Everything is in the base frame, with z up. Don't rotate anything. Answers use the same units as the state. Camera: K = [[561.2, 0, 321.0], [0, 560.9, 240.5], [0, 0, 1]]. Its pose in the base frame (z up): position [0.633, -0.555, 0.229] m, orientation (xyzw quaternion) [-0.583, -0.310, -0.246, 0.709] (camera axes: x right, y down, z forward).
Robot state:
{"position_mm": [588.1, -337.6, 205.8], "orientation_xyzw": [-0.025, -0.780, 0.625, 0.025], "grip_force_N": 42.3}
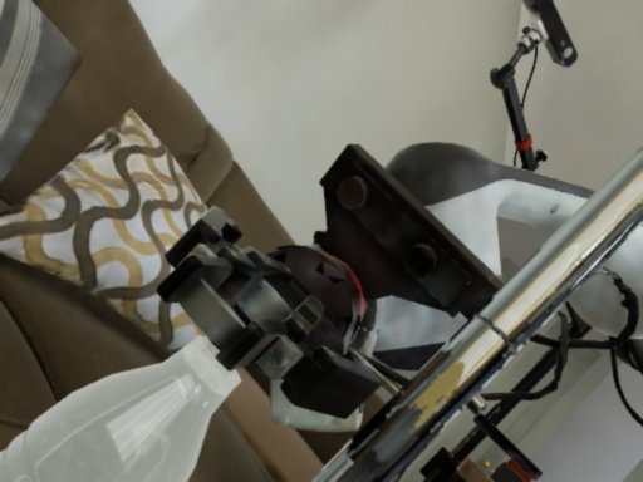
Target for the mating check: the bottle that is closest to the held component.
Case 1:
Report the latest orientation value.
[-0.025, -0.780, 0.625, 0.025]
